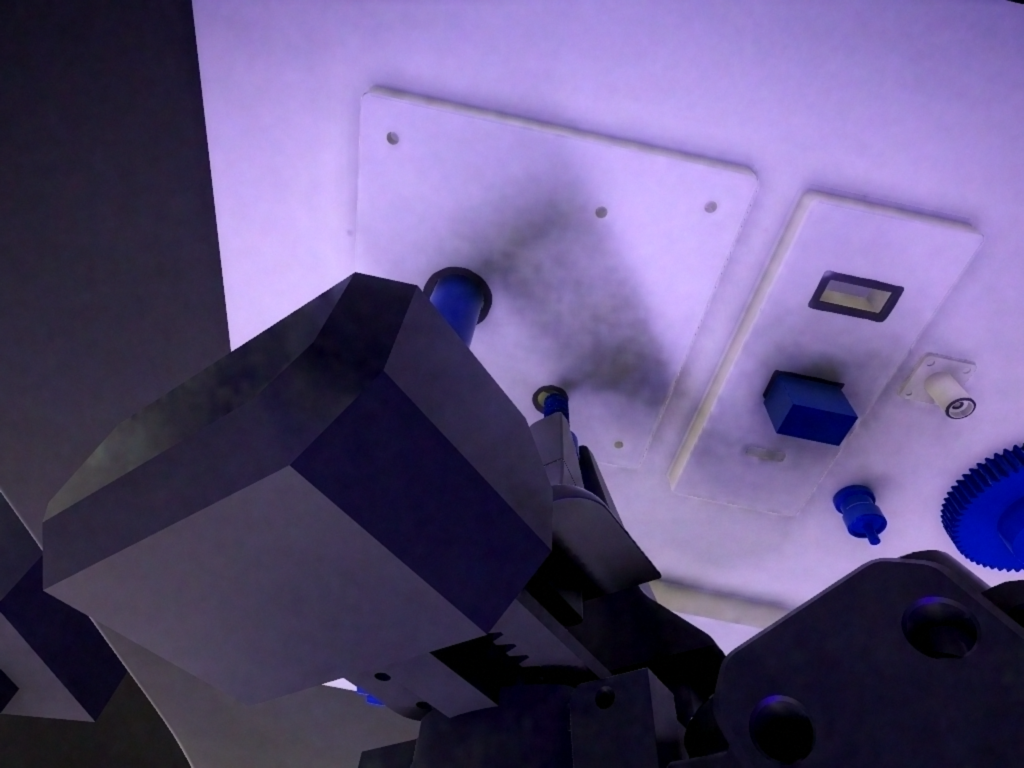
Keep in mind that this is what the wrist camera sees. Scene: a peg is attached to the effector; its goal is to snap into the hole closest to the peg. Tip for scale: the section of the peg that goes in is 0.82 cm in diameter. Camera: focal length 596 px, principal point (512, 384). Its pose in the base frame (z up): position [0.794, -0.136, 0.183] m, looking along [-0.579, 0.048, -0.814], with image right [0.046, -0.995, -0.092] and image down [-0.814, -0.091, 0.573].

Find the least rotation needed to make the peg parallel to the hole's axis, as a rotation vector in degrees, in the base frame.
[-3, 1, 0]
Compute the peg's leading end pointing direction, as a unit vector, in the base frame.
[0.02, 0.05, -1.00]
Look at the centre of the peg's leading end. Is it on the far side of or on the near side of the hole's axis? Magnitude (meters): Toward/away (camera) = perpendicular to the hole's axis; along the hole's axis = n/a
0.0035 m to the near side
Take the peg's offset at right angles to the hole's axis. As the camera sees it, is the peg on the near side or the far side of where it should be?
the near side
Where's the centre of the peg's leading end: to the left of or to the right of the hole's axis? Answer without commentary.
right
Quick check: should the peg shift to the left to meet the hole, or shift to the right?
It should shift to the left.
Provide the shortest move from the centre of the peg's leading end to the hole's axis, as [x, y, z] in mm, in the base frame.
[-3.5, 1.9, 0.0]
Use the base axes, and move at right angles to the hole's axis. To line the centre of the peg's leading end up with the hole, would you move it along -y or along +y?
+y
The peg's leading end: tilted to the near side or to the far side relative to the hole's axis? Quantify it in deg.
1.2 degrees to the near side
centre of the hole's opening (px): (550, 400)
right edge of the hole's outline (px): (562, 401)
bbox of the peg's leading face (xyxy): [543, 392, 568, 411]
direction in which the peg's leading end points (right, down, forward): [0.04, -0.59, 0.80]
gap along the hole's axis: 0.0054 m
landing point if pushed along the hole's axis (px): (556, 392)
